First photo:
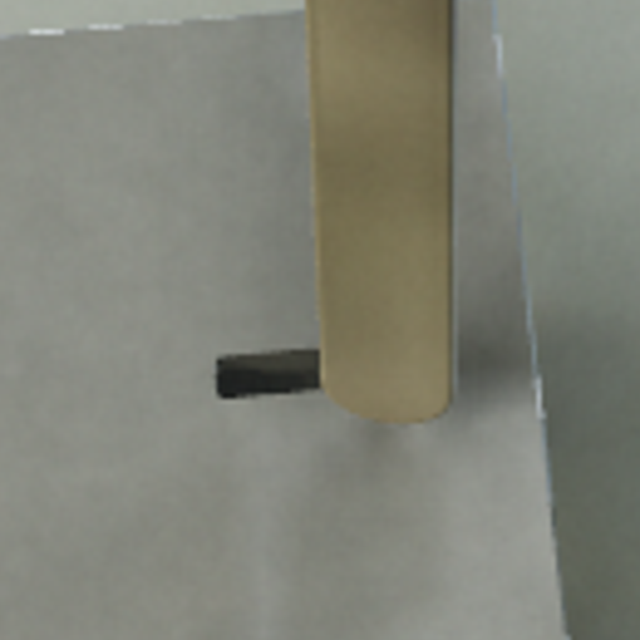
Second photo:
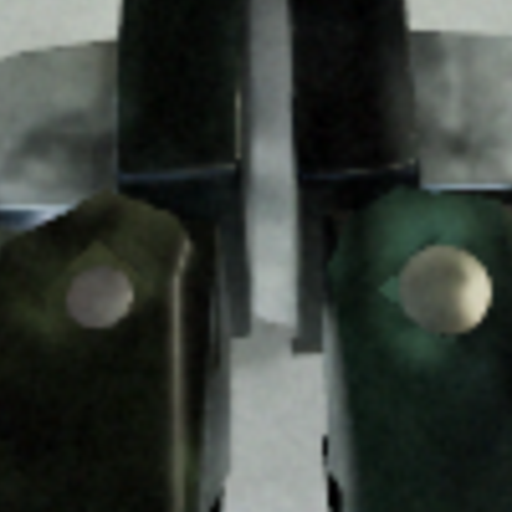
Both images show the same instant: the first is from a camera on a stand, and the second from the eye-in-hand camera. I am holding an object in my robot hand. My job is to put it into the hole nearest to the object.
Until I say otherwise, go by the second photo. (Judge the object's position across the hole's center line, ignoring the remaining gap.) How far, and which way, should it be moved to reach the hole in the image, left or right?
4.6 mm right
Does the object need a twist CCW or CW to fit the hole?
It needs a 15° twist CCW.
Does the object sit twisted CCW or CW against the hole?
It sits twisted 15° CW.
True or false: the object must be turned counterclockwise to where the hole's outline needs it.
True
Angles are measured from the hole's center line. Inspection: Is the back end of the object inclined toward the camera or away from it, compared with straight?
The back end is inclined 11° toward the camera.
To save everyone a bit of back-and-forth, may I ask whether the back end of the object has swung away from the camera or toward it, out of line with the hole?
Toward
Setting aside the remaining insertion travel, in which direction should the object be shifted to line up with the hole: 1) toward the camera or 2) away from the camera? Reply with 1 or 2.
1
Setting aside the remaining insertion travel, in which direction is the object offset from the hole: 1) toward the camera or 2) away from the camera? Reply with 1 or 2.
2
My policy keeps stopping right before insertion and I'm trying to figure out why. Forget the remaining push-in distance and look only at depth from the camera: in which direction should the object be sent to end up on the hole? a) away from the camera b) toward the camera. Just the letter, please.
b
